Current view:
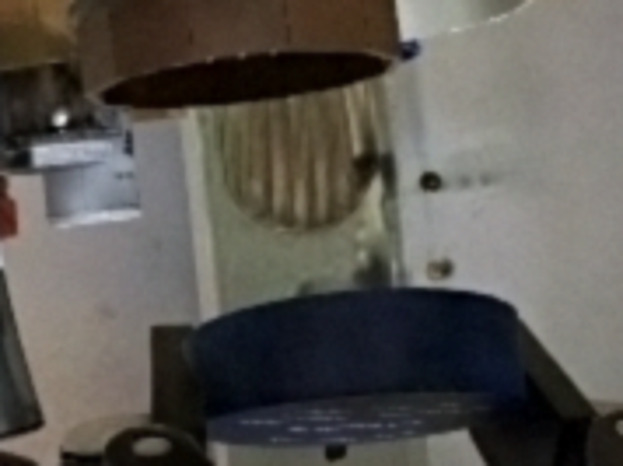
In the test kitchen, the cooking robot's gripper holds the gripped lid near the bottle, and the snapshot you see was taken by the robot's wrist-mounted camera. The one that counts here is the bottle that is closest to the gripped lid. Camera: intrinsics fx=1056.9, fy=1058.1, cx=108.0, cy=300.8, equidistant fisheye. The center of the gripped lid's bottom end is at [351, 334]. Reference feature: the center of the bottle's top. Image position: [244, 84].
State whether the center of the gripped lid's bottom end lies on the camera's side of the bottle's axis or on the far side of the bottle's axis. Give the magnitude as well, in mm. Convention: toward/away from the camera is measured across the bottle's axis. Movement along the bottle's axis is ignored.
Unclear from this view: probably between 2.0 mm to the far side and 17.0 mm to the far side. I'd look again from closer, or from another side.
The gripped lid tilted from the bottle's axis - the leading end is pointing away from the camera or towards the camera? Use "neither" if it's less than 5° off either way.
Away
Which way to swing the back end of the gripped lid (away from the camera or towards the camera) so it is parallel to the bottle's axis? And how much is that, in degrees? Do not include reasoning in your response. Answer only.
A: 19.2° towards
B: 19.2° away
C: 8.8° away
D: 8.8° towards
B
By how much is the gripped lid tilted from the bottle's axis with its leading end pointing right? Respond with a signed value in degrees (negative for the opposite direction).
1.0
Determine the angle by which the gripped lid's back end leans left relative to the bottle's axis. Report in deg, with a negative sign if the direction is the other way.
1.0
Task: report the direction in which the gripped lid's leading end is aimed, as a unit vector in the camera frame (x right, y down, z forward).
[-0.03, -0.96, 0.27]
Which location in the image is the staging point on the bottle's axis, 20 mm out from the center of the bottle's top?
[260, 227]
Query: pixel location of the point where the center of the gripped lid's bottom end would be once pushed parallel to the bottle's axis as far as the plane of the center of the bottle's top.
[323, 86]
